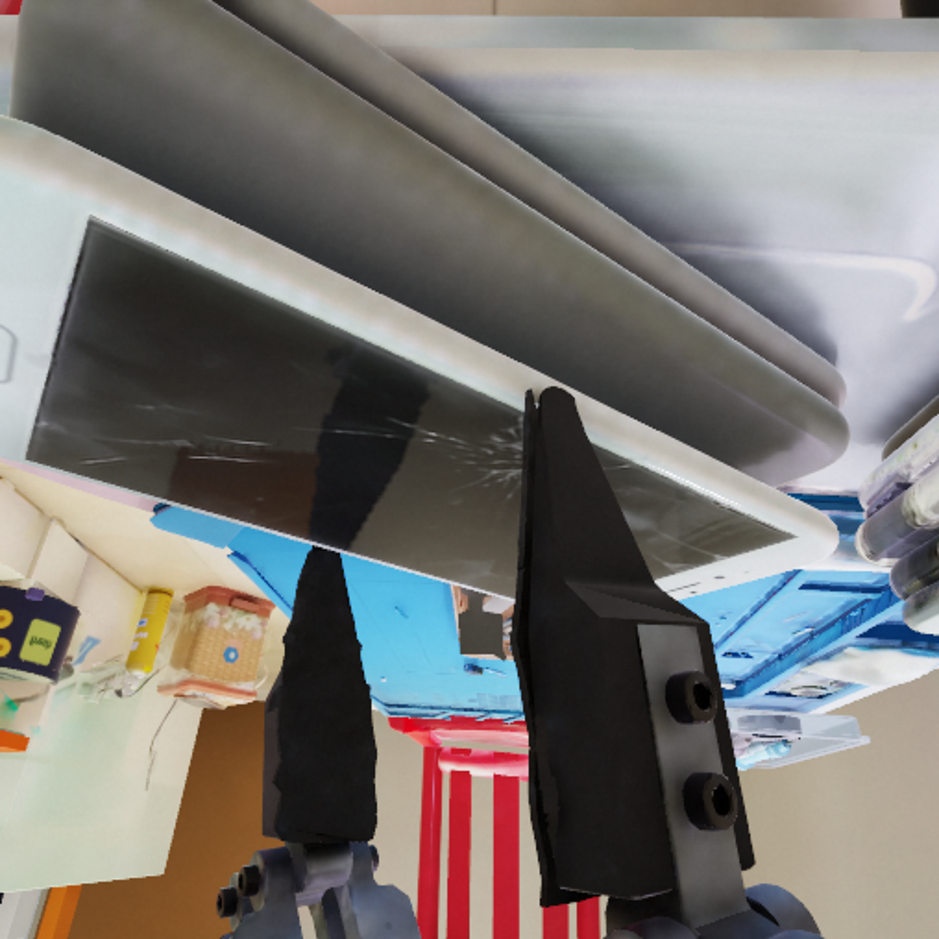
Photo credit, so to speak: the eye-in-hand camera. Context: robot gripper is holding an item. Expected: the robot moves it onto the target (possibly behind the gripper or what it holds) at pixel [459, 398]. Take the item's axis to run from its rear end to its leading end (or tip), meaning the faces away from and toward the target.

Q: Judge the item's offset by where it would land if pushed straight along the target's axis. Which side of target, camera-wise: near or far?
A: Far.
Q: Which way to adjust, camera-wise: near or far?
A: Near.
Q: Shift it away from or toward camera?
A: Toward
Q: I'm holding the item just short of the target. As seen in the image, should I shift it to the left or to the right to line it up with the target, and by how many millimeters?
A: To the right, 5 mm
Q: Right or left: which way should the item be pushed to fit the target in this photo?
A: It should be pushed to the right.
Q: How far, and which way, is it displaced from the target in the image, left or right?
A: 5 mm left
